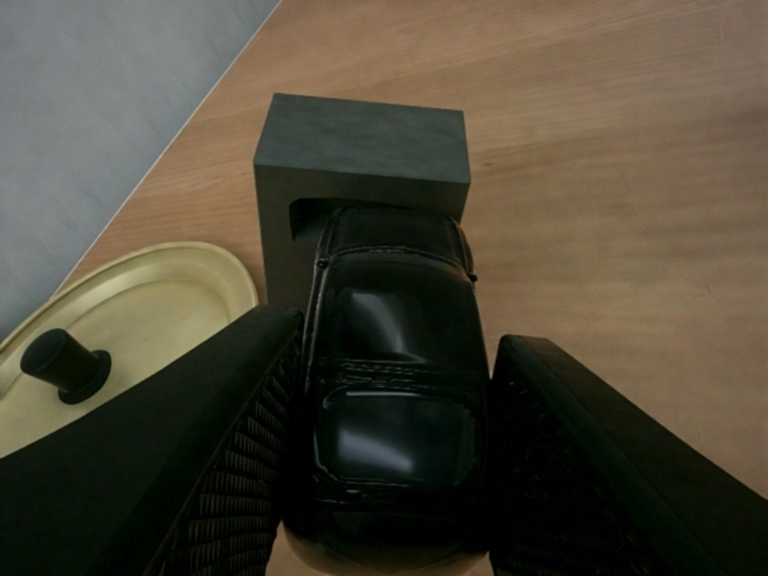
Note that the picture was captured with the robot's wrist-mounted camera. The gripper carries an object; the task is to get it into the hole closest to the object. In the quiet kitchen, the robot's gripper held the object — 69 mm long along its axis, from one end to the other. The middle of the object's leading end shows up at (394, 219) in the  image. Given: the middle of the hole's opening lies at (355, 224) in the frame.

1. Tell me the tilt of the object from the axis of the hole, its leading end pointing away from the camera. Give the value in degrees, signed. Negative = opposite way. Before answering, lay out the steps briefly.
If it were straight, the object would be seen about 41° from end-on
It's seen about 36° from end-on
Its tail end leans 41 - 36 = 5° closer to the camera, so its leading end points farther from the camera
Answer: 5
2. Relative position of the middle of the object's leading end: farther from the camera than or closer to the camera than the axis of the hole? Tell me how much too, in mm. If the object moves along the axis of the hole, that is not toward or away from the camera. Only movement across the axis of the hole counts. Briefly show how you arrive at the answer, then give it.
Leading end at (394, 219), hole at (355, 224)
Gap along the axis ≈ 4.7 mm
Pushed straight in, it lands at (395, 204)
Its miss has a component of 22.0 px closer to the camera
Scale that way ≈ 3.61 px/mm
Offset = 22.0 / 3.61 = 6.1 mm
Answer: 6.1 mm closer
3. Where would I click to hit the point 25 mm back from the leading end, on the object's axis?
(392, 306)
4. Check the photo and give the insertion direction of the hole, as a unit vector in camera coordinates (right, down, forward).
[0.03, -0.74, 0.67]
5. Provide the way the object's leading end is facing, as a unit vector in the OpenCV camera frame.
[0.03, -0.68, 0.74]
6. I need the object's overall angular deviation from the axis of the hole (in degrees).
5
